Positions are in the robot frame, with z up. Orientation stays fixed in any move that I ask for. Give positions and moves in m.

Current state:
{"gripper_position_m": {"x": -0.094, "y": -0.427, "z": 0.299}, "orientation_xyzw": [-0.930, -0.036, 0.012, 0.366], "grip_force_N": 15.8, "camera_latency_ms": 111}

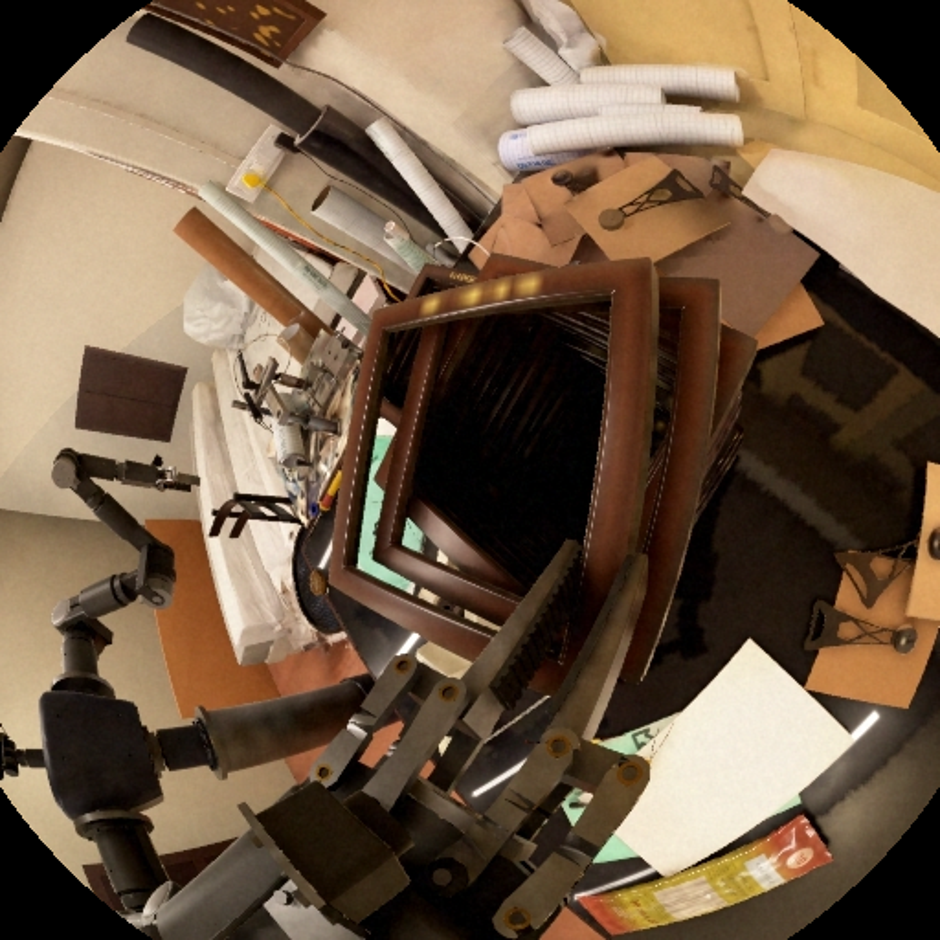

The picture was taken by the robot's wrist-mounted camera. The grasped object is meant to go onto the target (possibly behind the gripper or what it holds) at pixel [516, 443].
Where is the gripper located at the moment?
{"x": -0.094, "y": -0.427, "z": 0.299}
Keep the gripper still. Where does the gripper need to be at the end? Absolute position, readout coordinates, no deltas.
{"x": -0.094, "y": -0.427, "z": 0.299}
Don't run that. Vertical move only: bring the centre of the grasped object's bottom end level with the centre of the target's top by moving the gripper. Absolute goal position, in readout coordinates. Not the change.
{"x": -0.094, "y": -0.427, "z": 0.290}
